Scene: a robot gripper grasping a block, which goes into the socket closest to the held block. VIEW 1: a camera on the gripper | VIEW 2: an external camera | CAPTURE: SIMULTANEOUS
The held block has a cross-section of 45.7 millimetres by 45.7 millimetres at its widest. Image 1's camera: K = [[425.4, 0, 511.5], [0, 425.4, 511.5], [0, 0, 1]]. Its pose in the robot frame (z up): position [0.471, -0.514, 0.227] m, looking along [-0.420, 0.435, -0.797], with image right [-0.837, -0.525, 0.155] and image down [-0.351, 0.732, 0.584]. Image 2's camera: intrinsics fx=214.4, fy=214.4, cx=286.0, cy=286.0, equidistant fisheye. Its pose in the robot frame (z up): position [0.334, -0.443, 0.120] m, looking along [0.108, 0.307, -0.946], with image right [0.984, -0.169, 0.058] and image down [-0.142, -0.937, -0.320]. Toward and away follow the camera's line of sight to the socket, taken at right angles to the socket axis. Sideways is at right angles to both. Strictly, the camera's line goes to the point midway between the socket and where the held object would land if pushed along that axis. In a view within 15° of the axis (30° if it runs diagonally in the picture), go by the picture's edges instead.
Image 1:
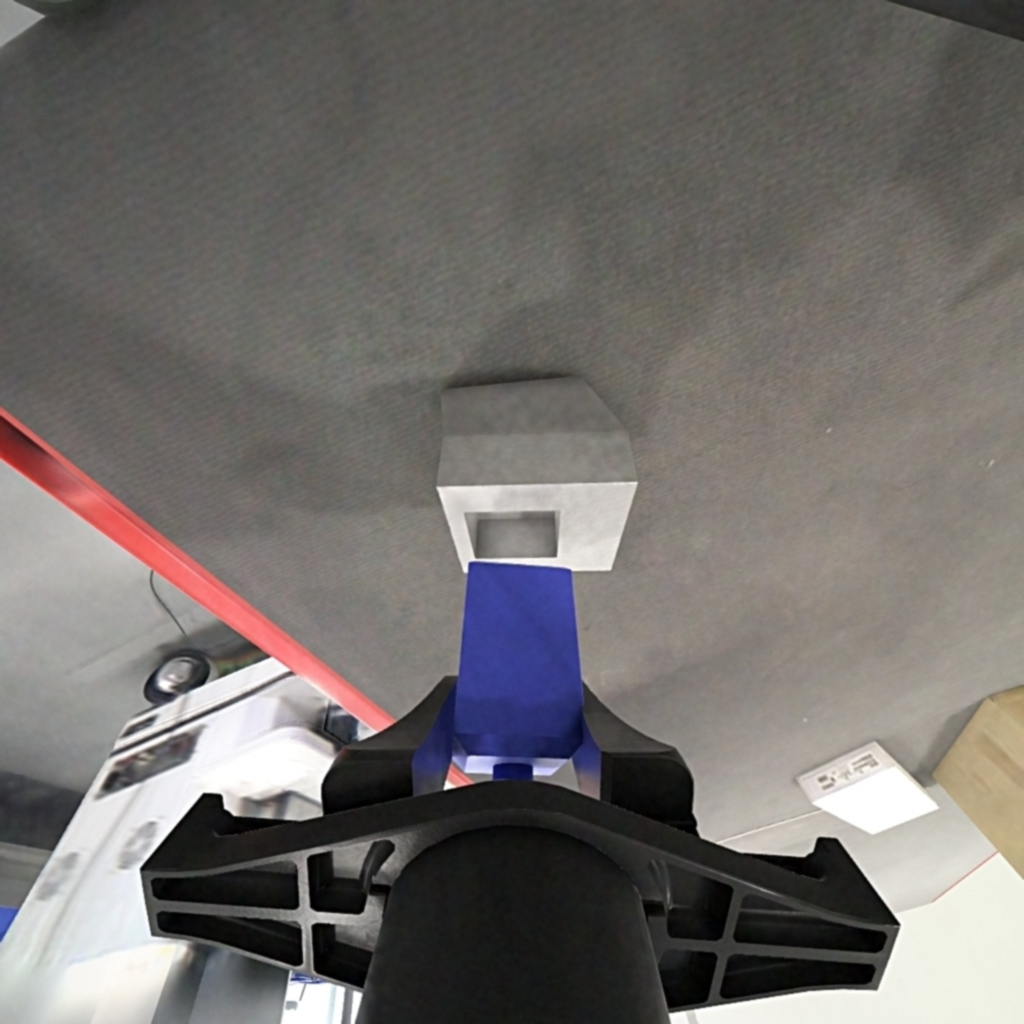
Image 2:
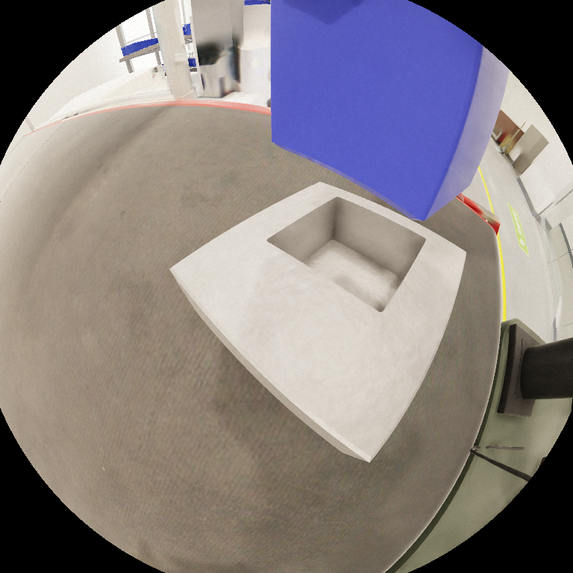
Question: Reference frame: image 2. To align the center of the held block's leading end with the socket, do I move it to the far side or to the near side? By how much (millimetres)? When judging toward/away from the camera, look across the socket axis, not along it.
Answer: Far side, 2.3 mm
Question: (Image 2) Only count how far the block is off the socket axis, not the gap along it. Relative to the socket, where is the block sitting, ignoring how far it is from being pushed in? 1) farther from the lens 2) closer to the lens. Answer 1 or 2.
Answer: 2
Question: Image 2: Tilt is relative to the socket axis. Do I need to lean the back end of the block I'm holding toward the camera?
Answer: No.
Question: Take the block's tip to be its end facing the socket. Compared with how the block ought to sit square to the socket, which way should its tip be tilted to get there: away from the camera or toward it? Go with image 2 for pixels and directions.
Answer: Toward it
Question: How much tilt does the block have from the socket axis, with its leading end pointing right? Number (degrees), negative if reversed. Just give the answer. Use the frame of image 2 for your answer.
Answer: -4.6
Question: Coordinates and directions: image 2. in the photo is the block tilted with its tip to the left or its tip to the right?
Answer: left
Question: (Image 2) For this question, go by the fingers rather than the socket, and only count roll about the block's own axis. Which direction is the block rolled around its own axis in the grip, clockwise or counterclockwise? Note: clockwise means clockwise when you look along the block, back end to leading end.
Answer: Clockwise
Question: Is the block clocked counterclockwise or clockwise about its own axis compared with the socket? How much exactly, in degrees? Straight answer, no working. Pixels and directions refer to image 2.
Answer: Clockwise, 9.7°
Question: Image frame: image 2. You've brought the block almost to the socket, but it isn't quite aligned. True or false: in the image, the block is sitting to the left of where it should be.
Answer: False
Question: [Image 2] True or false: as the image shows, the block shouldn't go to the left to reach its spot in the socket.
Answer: False
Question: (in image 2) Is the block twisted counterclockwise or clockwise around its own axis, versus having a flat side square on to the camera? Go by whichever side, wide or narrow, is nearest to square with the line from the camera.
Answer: Clockwise
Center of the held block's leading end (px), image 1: [514, 587]
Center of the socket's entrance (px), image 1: [514, 536]
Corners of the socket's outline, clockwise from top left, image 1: [463, 512], [560, 510], [557, 557], [475, 558]
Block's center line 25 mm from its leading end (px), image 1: [514, 637]
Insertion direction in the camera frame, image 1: [0.01, -0.82, 0.57]
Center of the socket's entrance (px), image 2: [354, 237]
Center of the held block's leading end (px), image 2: [382, 161]
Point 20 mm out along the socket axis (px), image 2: [363, 189]
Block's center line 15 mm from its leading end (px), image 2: [393, 114]
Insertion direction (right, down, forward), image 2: [0.05, 0.63, 0.78]
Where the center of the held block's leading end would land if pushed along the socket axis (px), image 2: [364, 243]
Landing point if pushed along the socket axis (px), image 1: [514, 532]
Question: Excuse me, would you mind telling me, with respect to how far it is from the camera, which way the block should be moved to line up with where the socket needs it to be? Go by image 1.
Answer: Farther from the camera
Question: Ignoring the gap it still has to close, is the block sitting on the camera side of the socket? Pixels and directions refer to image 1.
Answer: Yes
